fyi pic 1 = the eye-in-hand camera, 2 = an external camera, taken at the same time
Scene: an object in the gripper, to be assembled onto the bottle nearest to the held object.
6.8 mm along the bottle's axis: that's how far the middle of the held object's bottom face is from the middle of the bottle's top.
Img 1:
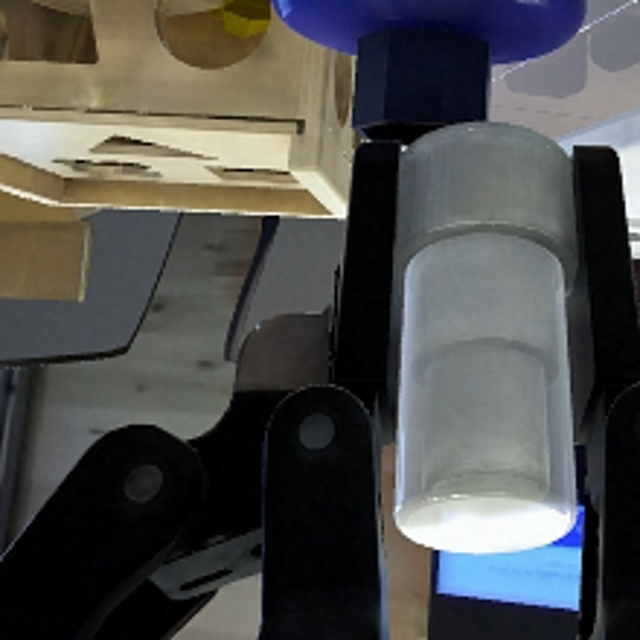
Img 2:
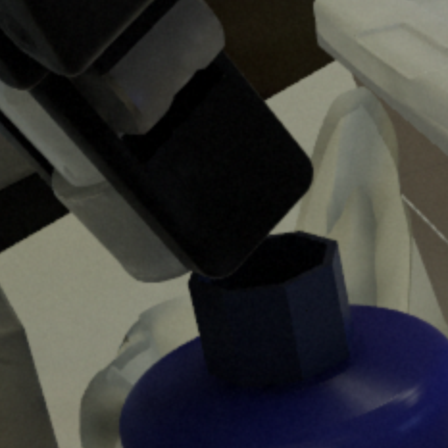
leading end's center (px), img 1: [483, 179]
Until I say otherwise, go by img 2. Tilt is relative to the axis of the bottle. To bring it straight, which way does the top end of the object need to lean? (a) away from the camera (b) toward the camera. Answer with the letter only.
a
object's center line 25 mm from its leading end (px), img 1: [484, 327]
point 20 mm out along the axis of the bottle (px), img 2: [234, 127]
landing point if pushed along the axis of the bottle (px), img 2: [211, 253]
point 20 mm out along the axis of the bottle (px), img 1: [413, 265]
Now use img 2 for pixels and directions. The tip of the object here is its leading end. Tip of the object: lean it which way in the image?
Left
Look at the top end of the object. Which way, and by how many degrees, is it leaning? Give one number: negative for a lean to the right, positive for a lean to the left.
+25.7°
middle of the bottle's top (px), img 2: [262, 261]
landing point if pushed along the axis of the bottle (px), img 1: [485, 135]
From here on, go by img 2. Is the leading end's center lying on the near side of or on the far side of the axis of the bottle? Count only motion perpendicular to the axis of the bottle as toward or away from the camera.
far side
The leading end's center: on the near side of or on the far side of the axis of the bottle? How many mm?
7.7 mm to the far side
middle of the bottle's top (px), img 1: [421, 135]
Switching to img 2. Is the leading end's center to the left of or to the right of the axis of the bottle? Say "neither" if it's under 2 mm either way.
left
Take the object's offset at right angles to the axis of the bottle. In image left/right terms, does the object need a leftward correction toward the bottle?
No
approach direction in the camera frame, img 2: [0.17, 0.91, 0.39]
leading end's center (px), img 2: [201, 209]
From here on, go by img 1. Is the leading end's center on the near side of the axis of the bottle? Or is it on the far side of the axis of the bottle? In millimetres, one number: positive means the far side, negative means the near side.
-2.8
